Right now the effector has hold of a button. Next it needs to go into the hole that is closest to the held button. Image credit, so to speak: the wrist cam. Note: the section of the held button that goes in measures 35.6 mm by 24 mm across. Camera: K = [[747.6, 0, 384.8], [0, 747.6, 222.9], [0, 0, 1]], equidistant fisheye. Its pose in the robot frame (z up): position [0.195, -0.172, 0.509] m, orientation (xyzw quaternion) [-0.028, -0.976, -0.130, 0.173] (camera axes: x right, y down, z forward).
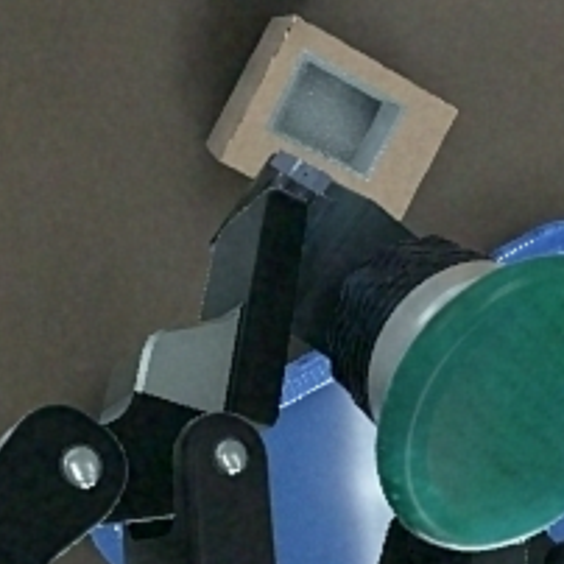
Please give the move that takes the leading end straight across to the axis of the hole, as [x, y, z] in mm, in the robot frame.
[-37.9, -12.1, 0.0]
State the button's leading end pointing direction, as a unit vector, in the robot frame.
[0.09, -0.01, -1.00]
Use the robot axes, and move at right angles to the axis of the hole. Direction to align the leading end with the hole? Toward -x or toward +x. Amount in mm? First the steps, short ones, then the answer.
Move to the right ≈ 37.7 mm, along [-1.00, 0.01, 0.00]
Move toward the bottom of the picture ≈ -12.5 mm, along [0.01, 1.00, 0.00]
x: 37.7 × -1.0 + -12.5 × 0.01 = -37.8 mm
Answer: -x, 37.8 mm
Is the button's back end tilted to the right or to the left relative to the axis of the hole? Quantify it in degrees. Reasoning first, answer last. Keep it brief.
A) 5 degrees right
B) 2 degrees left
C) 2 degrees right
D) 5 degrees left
Leading end at [304, 244]
50 mm back along its center line: [419, 337]
If it were straight, that would be at [391, 338]
The difference has a component of 29.2 px to the right
At about 6.55 px/mm, that's 29.2 / 6.55 = 4.5 mm
Its back end leans asin(4.5 / 50) = 5° that way, so its leading end points to the left
Answer: A
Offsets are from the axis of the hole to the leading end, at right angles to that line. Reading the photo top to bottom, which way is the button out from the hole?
Toward the bottom
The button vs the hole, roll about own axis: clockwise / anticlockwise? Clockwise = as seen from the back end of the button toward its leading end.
Clockwise
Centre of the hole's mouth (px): [336, 116]
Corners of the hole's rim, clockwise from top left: [307, 54], [401, 107], [364, 176], [269, 127]
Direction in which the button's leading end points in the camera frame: [-0.43, -0.25, 0.87]
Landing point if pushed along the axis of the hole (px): [228, 160]
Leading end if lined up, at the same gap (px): [473, 171]
